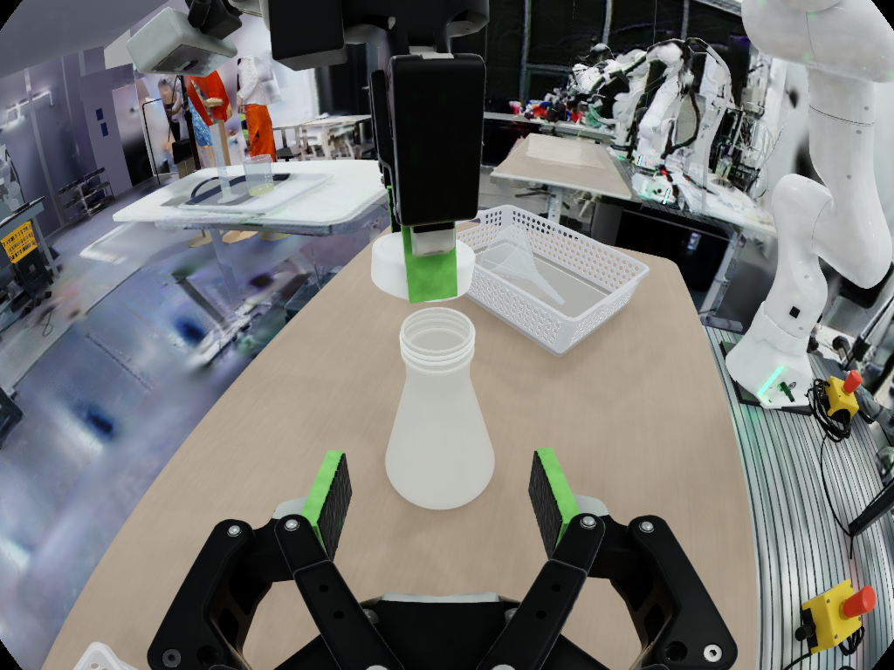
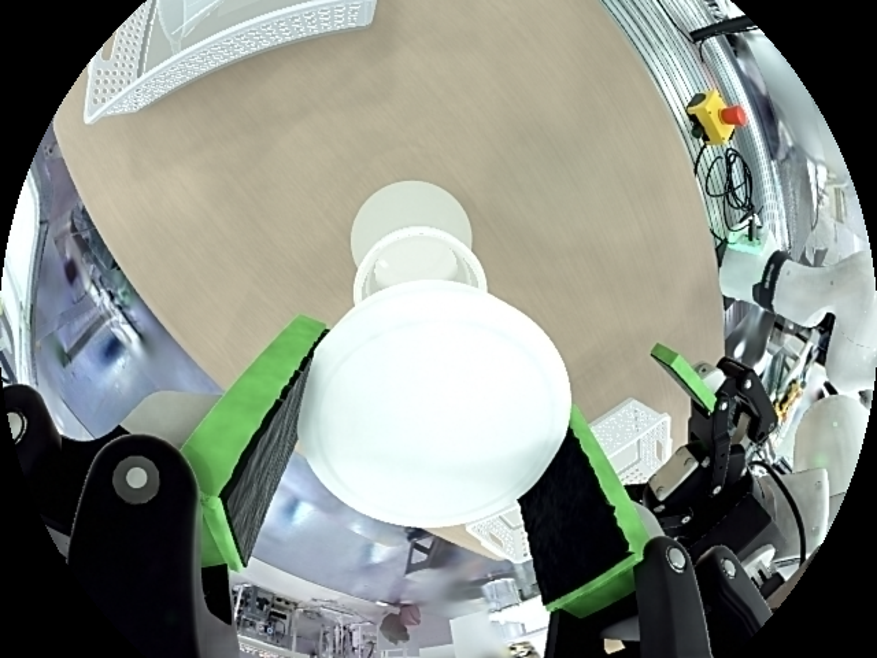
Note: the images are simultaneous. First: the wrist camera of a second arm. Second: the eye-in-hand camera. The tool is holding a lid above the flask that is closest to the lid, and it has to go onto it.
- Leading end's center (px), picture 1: (420, 278)
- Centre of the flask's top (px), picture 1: (437, 328)
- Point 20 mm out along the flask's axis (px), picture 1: (436, 301)
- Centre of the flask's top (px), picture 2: (420, 299)
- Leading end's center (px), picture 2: (431, 395)
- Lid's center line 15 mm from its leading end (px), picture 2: (436, 430)
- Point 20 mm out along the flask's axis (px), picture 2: (424, 323)
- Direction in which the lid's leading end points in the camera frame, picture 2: [-0.10, -0.25, 0.96]
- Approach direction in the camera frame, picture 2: [-0.11, -0.41, 0.91]
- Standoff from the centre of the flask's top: 0.0395 m
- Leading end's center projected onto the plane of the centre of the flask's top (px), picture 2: (421, 327)
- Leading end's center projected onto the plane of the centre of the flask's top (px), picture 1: (423, 334)

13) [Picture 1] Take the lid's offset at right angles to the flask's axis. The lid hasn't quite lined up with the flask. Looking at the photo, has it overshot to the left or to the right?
It has overshot to the left.

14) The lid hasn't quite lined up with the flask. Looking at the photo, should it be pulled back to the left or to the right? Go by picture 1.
It should be pulled back to the right.

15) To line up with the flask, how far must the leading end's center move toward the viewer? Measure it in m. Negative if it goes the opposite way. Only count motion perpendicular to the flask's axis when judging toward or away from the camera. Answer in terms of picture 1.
-0.0057

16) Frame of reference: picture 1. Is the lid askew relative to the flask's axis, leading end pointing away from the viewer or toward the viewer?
Toward

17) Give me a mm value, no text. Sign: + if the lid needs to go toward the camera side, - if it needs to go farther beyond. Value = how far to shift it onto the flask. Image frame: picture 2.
10.3

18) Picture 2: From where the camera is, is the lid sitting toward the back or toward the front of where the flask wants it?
back
